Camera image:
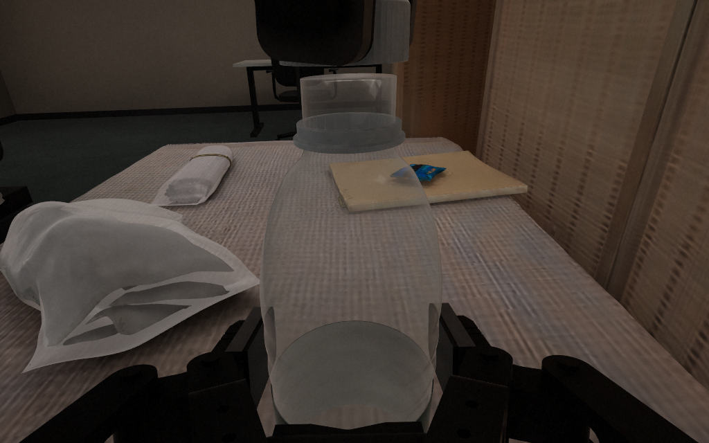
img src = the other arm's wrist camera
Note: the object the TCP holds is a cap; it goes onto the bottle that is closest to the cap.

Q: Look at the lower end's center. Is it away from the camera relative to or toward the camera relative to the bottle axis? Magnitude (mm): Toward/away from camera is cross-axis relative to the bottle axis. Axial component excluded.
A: Can't tell exactly from this view: probably between 15.0 mm toward and 2.0 mm toward. I'd look again from closer, or from another side.
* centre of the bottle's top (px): (348, 76)
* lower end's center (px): (344, 62)
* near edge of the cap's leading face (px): (343, 66)
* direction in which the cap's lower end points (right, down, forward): [0.03, 0.91, 0.42]
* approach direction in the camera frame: [0.02, 0.91, 0.42]
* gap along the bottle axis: 4.2 mm
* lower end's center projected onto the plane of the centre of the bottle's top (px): (344, 80)
